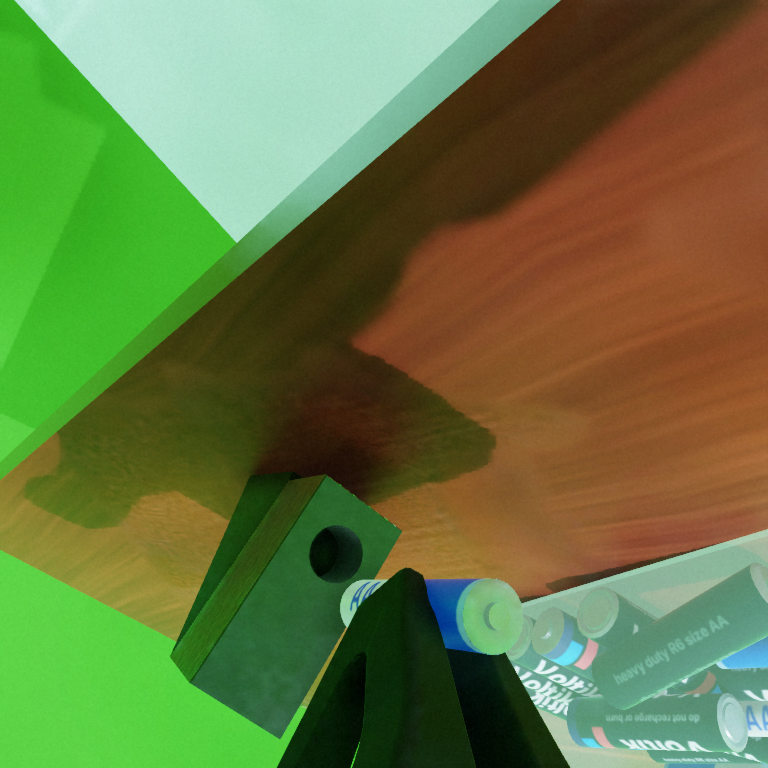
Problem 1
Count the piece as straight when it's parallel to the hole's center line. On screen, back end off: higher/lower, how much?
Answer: Higher, 5°

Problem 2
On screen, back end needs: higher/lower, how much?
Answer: Lower, 5°

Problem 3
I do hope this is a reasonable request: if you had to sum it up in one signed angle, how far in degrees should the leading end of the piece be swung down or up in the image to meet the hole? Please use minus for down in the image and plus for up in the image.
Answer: +5°

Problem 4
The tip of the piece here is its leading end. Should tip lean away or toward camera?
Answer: away

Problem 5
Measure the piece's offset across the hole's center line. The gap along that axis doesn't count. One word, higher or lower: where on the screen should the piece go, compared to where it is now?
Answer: higher
